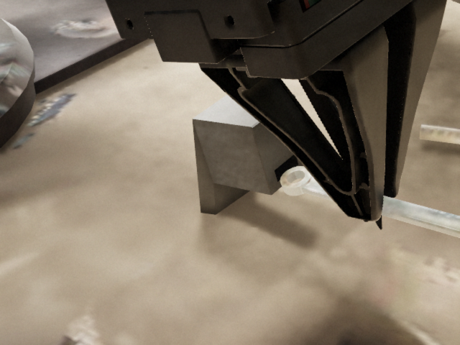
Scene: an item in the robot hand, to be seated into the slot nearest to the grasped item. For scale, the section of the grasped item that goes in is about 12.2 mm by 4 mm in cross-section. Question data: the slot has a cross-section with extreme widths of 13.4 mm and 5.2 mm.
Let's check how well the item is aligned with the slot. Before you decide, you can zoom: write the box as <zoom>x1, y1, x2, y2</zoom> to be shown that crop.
<zoom>230, 120, 330, 220</zoom>
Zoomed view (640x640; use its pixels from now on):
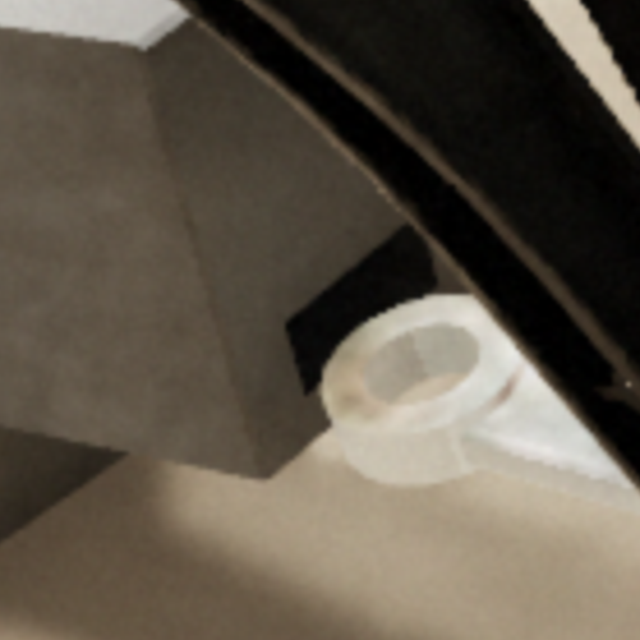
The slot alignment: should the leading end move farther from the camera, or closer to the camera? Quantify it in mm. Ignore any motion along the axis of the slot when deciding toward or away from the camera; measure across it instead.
4.4 mm farther
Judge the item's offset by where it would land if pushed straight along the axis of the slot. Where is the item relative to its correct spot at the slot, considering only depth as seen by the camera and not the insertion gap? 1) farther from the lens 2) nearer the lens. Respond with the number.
2
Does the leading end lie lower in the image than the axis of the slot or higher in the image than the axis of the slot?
lower
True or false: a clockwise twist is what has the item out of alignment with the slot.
False
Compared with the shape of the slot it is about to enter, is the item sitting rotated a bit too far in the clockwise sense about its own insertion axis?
No
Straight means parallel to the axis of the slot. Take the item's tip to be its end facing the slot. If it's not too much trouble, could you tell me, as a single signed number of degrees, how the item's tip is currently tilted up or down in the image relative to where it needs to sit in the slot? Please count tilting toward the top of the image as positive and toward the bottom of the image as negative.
+4°
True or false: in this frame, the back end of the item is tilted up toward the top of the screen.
False
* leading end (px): (351, 367)
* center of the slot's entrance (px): (362, 303)
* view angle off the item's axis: 51°
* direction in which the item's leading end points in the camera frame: [-0.71, -0.20, 0.68]
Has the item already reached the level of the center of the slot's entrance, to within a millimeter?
no
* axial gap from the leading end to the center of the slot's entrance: 3.7 mm
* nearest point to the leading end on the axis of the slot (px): (409, 311)
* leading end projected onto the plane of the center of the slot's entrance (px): (305, 358)
